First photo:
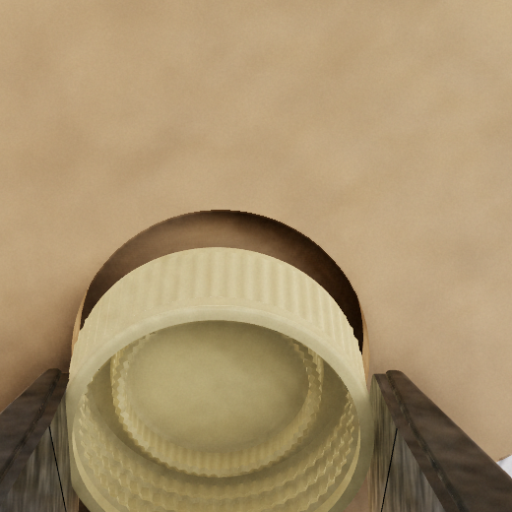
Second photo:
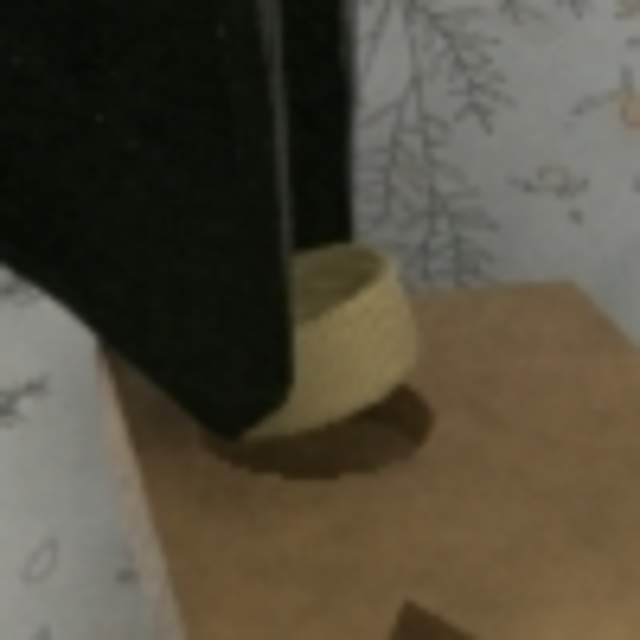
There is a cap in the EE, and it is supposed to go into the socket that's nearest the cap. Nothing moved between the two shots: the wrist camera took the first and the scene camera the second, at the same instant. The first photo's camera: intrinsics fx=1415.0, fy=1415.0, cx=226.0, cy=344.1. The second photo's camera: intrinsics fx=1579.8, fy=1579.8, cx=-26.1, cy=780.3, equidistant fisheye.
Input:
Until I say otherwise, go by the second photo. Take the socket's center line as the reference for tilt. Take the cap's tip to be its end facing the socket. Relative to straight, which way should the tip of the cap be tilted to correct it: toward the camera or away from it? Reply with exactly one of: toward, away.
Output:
away
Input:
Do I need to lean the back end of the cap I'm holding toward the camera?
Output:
Yes.
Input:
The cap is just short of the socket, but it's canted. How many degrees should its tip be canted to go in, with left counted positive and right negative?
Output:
+17°
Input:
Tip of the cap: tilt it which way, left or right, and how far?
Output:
17° to the left
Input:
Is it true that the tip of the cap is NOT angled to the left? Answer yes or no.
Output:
yes
